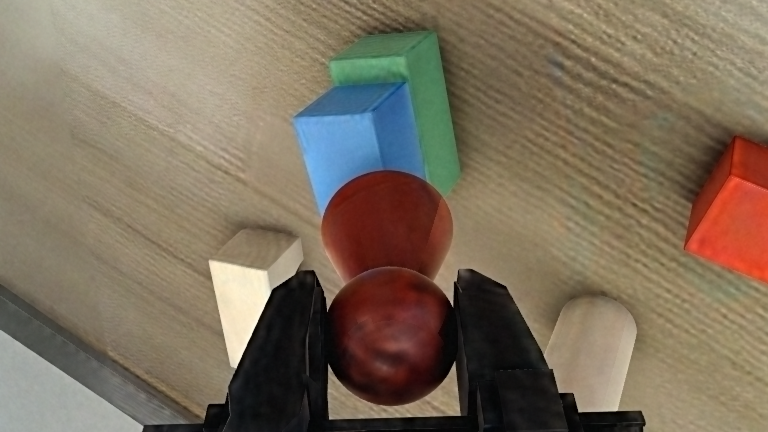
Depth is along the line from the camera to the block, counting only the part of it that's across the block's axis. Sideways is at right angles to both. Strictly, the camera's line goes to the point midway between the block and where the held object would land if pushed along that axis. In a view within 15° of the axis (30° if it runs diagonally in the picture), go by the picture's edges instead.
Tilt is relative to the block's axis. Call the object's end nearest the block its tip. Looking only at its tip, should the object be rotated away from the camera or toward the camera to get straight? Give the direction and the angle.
Toward the camera, 20°
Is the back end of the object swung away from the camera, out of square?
No
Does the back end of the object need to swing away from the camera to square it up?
Yes
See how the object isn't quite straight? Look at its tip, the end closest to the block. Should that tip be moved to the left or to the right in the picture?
Right
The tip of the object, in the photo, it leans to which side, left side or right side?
left
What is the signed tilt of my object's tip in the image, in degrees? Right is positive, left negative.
-16°
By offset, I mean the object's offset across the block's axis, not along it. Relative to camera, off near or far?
Near
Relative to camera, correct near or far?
Far
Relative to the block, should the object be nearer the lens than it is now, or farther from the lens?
Farther
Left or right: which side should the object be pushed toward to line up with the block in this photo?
left
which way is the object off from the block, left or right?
right
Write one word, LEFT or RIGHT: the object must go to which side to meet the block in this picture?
LEFT
